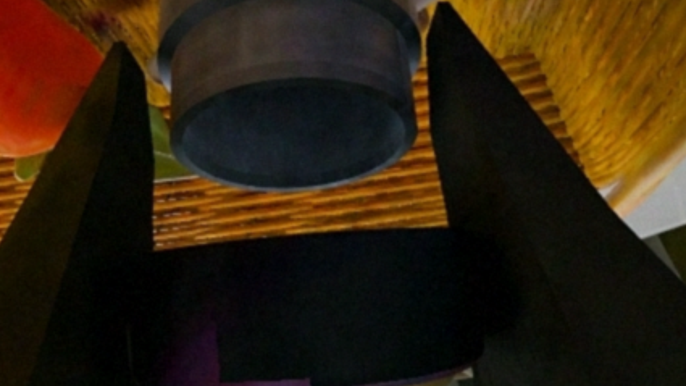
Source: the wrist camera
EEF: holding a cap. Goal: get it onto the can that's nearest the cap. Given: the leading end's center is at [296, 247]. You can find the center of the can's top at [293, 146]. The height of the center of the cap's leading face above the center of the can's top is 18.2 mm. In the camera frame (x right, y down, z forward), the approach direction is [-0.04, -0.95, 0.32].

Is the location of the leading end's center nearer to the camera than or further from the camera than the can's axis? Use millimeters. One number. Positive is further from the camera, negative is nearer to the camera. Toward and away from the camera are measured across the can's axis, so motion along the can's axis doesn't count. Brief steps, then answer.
Leading end at [296, 247], can at [293, 146]
Gap along the axis ≈ 18.2 mm
Pushed straight on, it lands at [290, 136]
Its miss has a component of 10.2 px nearer to the camera
Scale that way ≈ 2.84 px/mm
Offset = 10.2 / 2.84 = 3.6 mm
Answer: -3.6

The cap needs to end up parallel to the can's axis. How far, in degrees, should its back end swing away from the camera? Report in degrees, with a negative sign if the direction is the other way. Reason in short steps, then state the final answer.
Leading end at [296, 247]
10 mm back along its center line: [302, 315]
If it were straight, that would be at [299, 315]
The difference has a component of 2.5 px further from the camera
At about 1.14 px/mm, that's 2.5 / 1.14 = 2.2 mm
Its back end leans asin(2.2 / 10) = 13° that way, so its leading end points nearer to the camera
Answer: -13

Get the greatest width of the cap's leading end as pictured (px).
349 px

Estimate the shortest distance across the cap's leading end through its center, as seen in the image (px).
21 px

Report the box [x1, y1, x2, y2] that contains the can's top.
[168, 77, 418, 192]

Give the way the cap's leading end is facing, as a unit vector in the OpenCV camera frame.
[-0.08, -0.99, 0.10]
